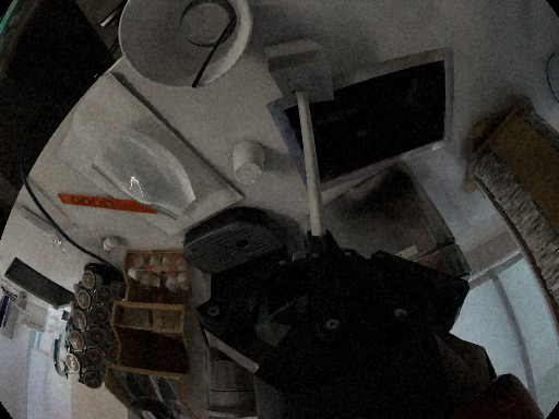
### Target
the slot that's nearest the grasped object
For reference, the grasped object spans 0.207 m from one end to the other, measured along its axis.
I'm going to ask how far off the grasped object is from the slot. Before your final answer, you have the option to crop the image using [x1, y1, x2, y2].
[250, 60, 360, 170]
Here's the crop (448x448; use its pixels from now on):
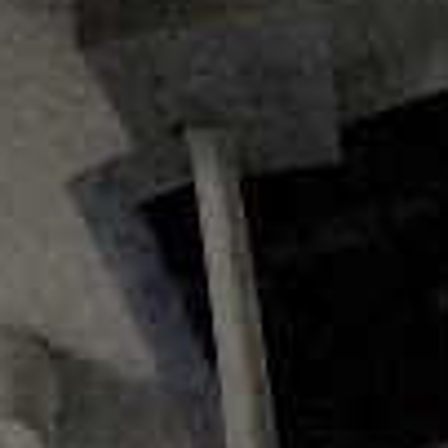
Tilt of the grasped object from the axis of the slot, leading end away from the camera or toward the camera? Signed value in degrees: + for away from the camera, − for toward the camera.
20
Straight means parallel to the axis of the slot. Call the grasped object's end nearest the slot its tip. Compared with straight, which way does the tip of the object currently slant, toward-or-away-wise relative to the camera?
Away from the camera
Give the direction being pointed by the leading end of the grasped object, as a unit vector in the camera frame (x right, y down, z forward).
[-0.04, -0.93, 0.35]
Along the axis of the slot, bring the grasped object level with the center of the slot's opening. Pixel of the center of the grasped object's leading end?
(208, 120)
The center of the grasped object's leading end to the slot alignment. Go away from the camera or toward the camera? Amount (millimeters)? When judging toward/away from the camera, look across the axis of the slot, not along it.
Hard to tell from this view: probably between 3.0 mm toward and 8.0 mm away. I'd look again from closer, or from another side.
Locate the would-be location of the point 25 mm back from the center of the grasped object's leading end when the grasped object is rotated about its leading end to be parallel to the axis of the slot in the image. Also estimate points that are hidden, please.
(219, 218)
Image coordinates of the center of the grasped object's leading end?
(209, 128)
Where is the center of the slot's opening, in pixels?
(183, 130)
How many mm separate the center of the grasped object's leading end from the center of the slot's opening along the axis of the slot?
2.3 mm
